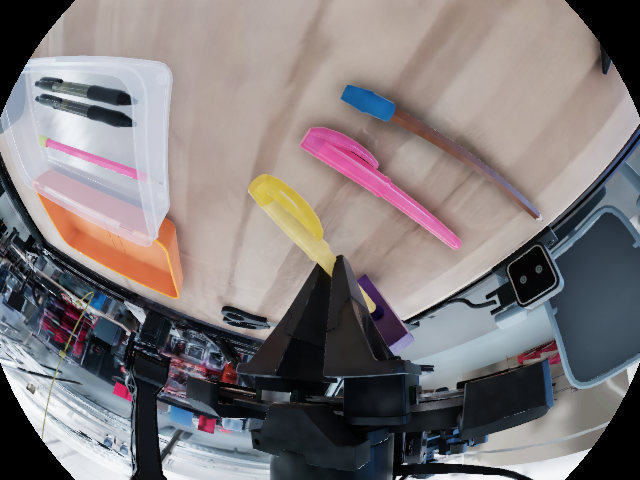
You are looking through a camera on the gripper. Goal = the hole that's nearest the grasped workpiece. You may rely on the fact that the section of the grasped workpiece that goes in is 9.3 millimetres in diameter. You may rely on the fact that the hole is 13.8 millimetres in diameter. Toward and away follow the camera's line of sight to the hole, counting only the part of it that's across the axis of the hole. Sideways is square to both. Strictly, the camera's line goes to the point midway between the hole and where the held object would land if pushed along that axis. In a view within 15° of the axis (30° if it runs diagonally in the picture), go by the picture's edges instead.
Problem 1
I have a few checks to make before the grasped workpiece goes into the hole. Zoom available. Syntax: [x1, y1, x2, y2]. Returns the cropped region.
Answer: [330, 240, 430, 340]
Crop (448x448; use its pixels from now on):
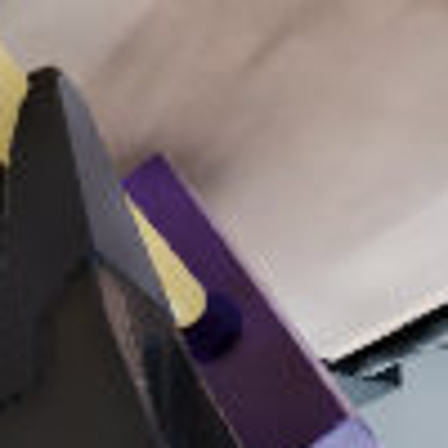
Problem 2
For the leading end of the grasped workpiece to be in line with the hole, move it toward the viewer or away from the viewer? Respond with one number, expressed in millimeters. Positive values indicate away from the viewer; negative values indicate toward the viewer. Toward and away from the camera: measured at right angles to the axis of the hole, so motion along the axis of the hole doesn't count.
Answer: -2.9
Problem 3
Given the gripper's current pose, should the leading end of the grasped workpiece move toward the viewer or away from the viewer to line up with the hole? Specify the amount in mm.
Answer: 2.9 mm toward
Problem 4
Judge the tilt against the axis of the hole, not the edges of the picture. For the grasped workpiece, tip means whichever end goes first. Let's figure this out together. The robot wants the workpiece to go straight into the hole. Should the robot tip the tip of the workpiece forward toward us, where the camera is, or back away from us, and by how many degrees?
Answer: Forward toward us, 5 degrees.
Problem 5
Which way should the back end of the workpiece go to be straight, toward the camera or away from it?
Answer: Away from the camera, by 5°.
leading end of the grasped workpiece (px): [184, 305]
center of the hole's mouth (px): [207, 327]
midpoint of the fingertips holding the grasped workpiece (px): [11, 85]
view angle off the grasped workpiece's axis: 29°
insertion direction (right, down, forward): [0.57, 0.58, 0.58]
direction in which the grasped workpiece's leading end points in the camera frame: [0.50, 0.58, 0.64]
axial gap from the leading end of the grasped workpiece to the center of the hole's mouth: 6.2 mm
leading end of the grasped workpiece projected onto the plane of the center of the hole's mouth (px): [197, 318]
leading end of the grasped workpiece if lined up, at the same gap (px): [193, 315]
